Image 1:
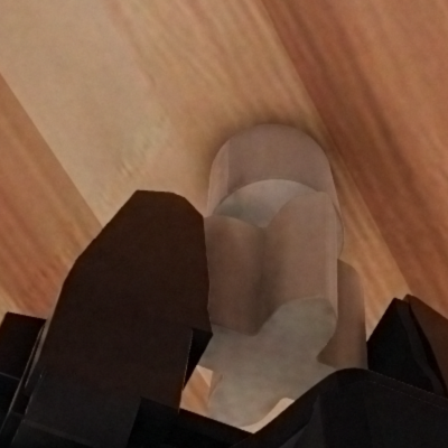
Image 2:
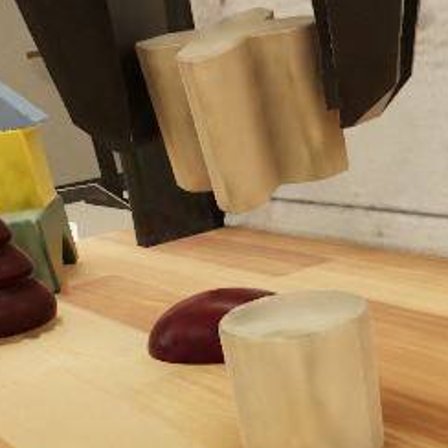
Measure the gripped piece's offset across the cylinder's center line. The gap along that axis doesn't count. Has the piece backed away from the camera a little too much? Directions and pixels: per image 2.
Yes
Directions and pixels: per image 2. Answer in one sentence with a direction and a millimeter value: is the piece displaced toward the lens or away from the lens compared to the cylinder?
It is displaced 10 mm away from the lens.
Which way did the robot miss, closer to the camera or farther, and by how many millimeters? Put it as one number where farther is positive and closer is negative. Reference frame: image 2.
+10 mm
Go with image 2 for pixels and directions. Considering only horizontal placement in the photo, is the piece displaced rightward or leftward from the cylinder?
It's displaced leftward.
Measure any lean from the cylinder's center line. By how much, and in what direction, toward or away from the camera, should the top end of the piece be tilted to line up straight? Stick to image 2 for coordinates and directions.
11° away from the camera
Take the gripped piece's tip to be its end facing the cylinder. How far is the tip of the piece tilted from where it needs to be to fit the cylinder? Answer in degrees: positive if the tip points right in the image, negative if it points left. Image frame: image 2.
+4°
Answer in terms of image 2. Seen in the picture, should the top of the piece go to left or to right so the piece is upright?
right
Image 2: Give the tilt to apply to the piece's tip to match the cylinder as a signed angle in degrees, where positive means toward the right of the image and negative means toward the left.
-4°
